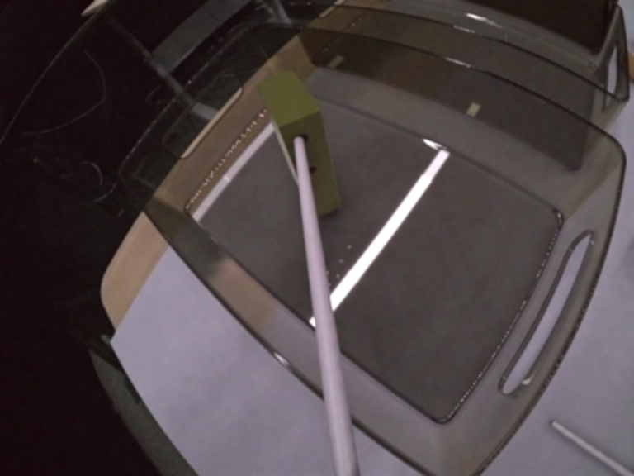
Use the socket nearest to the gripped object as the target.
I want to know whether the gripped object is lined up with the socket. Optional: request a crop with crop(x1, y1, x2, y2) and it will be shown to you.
crop(270, 100, 370, 200)
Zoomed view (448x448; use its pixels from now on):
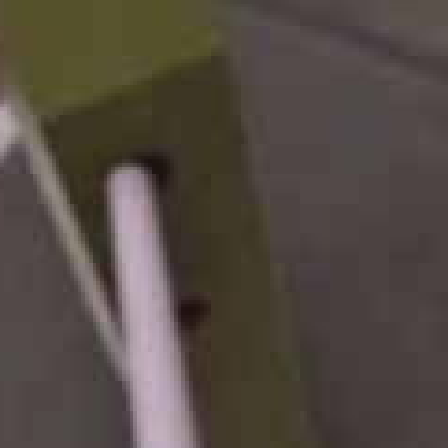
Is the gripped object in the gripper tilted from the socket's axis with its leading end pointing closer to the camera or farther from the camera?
farther
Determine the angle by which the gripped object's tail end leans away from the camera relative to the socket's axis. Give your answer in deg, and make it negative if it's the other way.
-10
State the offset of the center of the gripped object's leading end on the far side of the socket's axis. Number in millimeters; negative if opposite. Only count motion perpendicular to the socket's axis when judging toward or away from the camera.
-2.7
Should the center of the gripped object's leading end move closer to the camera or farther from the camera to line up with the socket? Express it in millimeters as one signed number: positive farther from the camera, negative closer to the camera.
2.7
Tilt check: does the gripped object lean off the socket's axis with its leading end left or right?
right
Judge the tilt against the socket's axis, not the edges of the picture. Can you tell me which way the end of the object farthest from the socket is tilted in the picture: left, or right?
Left
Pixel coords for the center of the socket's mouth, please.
(144, 178)
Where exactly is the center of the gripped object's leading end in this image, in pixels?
(128, 177)
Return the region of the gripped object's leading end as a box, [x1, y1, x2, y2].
[107, 160, 150, 194]
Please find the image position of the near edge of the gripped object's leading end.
(121, 162)
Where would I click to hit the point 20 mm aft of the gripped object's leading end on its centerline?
(148, 314)
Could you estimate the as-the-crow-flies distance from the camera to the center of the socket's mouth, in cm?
13.6 cm
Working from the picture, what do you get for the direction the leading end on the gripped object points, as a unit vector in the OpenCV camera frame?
[-0.13, -0.83, 0.55]
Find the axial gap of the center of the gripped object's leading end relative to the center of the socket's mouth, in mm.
1.5
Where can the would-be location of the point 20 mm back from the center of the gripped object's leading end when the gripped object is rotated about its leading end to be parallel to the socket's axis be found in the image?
(206, 317)
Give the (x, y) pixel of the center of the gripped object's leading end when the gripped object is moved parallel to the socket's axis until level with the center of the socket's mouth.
(123, 168)
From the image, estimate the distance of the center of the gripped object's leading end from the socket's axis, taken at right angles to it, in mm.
3.0
